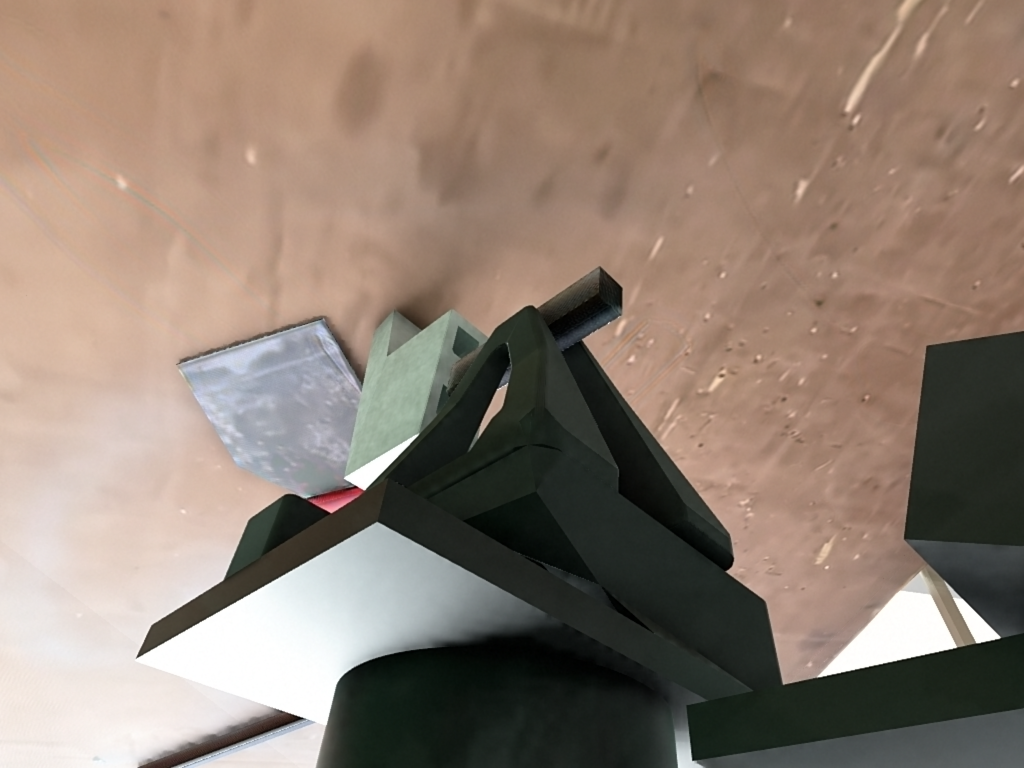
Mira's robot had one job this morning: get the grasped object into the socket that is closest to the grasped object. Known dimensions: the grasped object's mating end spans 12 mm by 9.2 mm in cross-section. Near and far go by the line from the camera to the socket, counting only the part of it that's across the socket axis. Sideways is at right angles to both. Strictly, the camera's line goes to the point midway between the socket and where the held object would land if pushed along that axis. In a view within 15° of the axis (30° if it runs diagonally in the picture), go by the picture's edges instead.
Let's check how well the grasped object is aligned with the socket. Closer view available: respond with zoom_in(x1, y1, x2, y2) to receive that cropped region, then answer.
zoom_in(380, 330, 510, 460)
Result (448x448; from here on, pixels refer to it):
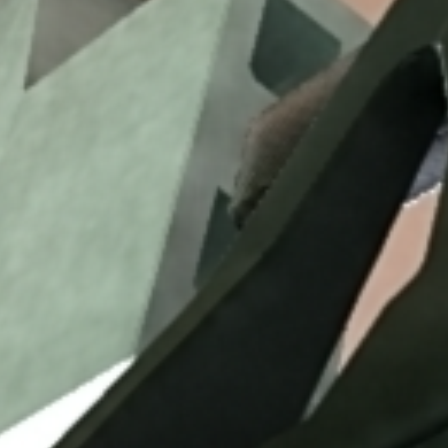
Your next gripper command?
Move the grasped object 3.9 mm toward the bottom of the picture and 4.0 mm further from the camera. Then guide it straight in.
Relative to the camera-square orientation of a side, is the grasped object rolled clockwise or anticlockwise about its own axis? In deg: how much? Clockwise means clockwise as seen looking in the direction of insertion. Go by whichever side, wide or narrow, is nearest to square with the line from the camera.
anticlockwise, 34°
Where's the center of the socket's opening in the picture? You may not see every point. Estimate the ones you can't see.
[245, 267]
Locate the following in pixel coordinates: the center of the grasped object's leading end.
[277, 196]
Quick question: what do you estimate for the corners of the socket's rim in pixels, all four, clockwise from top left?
[217, 186], [297, 244], [274, 351], [190, 293]
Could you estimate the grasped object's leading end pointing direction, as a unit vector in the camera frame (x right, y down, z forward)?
[-0.70, 0.40, 0.59]
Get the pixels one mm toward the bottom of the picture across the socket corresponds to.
11.0
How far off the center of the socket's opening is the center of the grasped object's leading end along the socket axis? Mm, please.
10.9 mm
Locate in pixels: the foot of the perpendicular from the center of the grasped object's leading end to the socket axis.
[325, 219]
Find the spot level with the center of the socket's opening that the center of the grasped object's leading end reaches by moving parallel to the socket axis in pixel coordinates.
[197, 246]
